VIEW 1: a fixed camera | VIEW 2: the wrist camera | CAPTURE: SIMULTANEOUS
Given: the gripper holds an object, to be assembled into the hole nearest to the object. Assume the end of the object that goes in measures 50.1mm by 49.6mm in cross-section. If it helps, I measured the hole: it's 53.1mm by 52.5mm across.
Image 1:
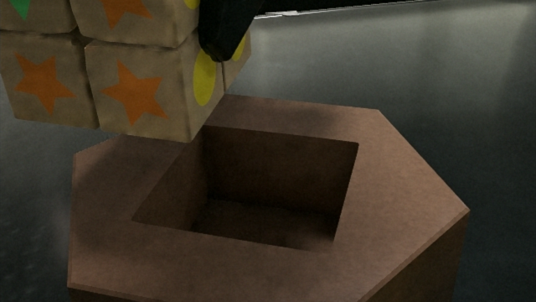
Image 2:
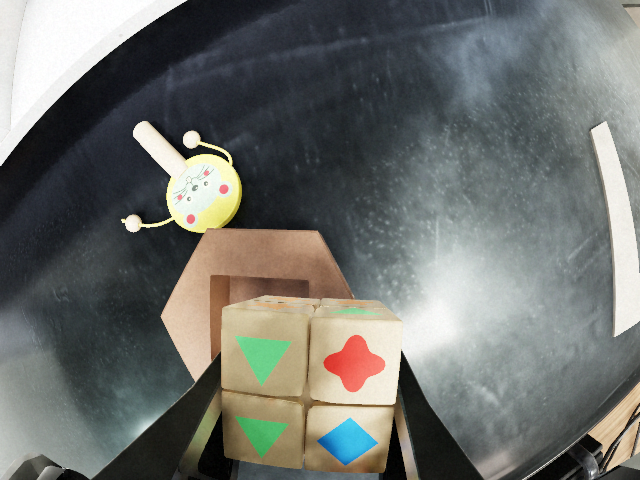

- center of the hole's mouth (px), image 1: [255, 178]
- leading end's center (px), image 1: [143, 88]
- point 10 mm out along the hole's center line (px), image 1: [253, 148]
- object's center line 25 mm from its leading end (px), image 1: [128, 1]
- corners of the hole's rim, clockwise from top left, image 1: [201, 123], [360, 142], [329, 255], [128, 221]
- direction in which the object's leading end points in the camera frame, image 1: [0.03, 0.83, 0.56]
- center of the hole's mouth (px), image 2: [256, 328]
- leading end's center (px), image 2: [318, 354]
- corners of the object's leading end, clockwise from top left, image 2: [264, 293], [380, 300], [370, 407], [261, 399]
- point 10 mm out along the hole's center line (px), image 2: [251, 333]
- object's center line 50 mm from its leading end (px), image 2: [305, 403]
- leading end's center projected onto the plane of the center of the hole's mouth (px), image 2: [321, 339]
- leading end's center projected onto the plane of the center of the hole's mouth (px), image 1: [153, 156]
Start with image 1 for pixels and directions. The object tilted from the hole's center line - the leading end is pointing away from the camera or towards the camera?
away
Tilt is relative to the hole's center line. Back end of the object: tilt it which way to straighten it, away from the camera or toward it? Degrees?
Away from the camera, 2°
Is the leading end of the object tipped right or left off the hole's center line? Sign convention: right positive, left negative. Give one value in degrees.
+1
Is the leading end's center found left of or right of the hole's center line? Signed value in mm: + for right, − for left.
-29.0
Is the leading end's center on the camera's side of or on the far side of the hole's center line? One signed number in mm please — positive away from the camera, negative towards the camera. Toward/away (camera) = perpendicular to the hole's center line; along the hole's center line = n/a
+16.8
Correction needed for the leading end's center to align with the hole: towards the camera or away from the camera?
towards
